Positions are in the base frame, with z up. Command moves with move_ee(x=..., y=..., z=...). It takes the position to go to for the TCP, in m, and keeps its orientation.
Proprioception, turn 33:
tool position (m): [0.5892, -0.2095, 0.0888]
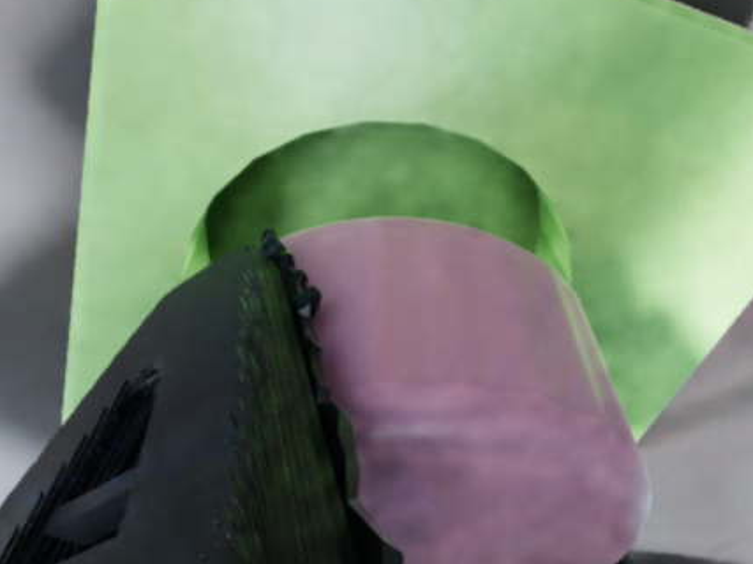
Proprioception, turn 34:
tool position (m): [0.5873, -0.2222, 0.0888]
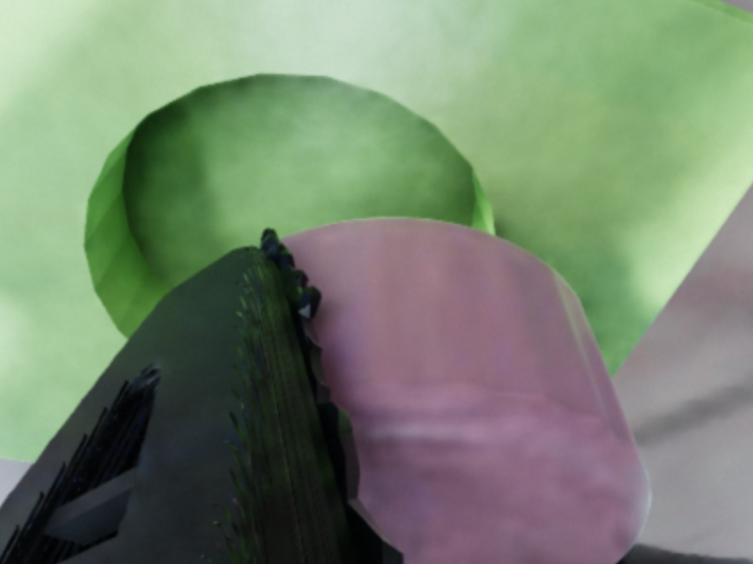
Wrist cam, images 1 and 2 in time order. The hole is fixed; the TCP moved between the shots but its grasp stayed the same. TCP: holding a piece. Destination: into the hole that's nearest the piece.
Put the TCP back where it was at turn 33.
move_ee(x=0.5892, y=-0.2095, z=0.0888)
